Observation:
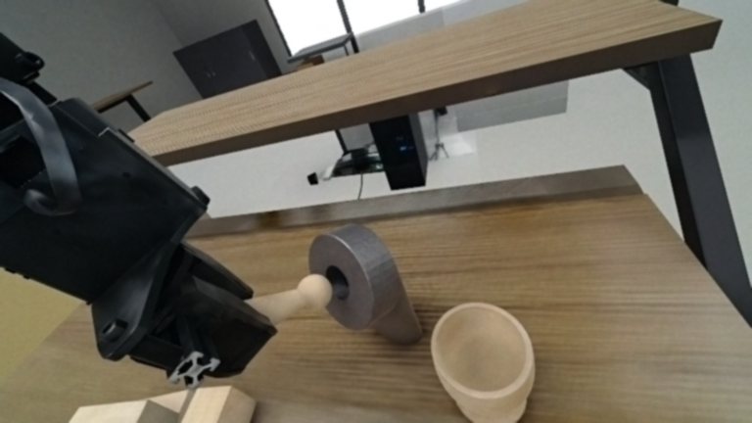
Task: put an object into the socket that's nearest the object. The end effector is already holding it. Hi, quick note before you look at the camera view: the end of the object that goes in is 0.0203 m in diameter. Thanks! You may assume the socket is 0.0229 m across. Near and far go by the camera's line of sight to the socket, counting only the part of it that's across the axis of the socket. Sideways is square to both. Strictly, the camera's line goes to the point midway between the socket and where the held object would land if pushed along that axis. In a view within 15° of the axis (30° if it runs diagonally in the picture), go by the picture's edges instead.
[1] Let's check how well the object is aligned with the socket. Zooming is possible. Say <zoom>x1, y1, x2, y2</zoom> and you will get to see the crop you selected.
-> <zoom>260, 230, 390, 360</zoom>
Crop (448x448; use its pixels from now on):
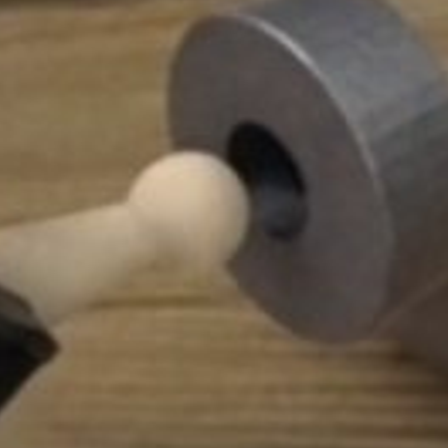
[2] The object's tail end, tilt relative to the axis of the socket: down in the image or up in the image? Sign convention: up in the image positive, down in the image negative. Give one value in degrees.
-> 4
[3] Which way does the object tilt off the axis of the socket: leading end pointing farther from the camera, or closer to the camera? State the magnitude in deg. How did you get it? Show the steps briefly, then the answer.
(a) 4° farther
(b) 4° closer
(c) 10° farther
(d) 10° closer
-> If it were straight, the object would be seen about 62° from end-on
It's seen about 66° from end-on
Its tail end leans 66 - 62 = 4° farther from the camera, so its leading end points closer to the camera
So: b
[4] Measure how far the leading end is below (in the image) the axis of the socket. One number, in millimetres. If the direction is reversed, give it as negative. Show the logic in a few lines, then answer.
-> Leading end at (239,191), socket at (265,181)
Gap along the axis ≈ 5.6 mm
Pushed straight in, it lands at (264,178)
Its miss has a component of 3.2 px up in the image
Scale that way ≈ 5.67 px/mm
Offset = 3.2 / 5.67 = 0.6 mm
So: -0.6
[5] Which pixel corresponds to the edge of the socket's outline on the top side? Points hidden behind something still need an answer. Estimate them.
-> (237,123)
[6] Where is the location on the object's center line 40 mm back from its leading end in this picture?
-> (10,288)
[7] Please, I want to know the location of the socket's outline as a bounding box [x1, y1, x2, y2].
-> [227, 121, 307, 241]
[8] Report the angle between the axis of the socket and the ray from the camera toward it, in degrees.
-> 60°
